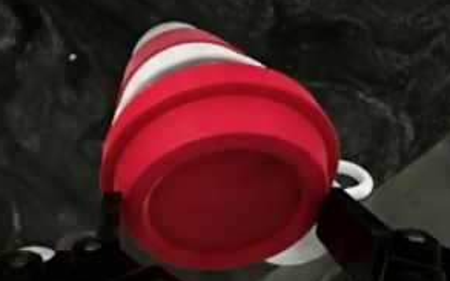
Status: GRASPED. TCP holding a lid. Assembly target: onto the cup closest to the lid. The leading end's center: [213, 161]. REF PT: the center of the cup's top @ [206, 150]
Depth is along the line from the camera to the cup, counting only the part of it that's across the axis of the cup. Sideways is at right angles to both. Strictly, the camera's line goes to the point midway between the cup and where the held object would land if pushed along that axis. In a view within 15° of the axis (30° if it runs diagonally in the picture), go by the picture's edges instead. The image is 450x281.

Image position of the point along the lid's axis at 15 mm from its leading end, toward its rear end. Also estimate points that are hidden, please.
[219, 185]

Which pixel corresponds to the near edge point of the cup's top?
[170, 61]

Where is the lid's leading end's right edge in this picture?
[325, 126]

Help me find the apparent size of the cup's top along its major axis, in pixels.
195

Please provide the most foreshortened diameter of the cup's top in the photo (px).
171

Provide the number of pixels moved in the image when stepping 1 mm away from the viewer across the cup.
1.9

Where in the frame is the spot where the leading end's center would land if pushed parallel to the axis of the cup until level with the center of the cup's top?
[206, 145]

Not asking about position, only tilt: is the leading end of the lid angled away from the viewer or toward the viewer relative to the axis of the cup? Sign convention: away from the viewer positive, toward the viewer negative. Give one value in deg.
-13

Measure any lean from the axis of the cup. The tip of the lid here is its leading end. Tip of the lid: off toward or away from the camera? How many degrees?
Toward, 13°

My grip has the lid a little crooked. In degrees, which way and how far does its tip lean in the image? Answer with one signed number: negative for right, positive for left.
-6°

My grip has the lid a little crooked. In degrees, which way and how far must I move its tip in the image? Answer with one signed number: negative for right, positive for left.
6°

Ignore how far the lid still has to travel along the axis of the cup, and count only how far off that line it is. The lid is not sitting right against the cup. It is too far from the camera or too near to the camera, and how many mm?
Too near to the camera, by 2.0 mm.

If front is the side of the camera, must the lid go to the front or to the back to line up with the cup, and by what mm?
To the back, 2.0 mm.
